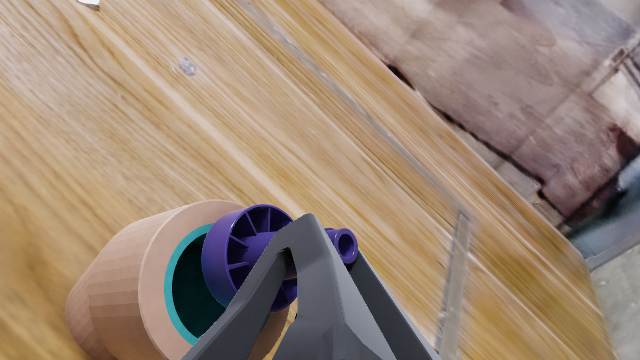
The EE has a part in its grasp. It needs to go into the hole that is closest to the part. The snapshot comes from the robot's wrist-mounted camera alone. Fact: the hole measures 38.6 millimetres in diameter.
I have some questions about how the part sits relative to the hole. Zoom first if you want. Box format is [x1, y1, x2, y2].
[150, 80, 430, 360]
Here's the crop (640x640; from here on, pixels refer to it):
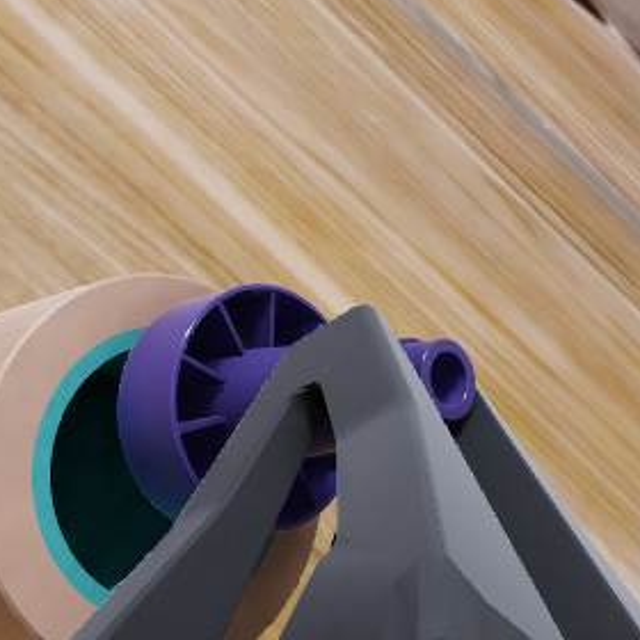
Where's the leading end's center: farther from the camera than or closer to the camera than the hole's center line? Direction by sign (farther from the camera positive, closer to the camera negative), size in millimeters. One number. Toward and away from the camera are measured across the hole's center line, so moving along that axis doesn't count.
6.4
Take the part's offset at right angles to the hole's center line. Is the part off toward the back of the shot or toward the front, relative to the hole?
Toward the back
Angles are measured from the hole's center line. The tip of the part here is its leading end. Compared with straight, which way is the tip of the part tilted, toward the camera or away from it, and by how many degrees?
Toward the camera, 4.3°
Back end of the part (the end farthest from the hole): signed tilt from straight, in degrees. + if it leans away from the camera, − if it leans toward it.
4.3°
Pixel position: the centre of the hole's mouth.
(167,471)
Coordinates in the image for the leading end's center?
(206,415)
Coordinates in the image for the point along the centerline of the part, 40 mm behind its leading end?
(393,387)
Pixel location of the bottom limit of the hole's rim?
(180,603)
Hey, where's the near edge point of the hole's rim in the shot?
(50,488)
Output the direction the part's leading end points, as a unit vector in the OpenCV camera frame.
[-0.72, 0.19, 0.67]
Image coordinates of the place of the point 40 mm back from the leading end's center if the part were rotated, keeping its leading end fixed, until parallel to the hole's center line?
(377,389)
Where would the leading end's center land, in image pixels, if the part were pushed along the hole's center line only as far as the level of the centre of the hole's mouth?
(198,416)
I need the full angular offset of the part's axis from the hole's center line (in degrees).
4.3°
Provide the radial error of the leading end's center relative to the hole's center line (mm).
10.1 mm
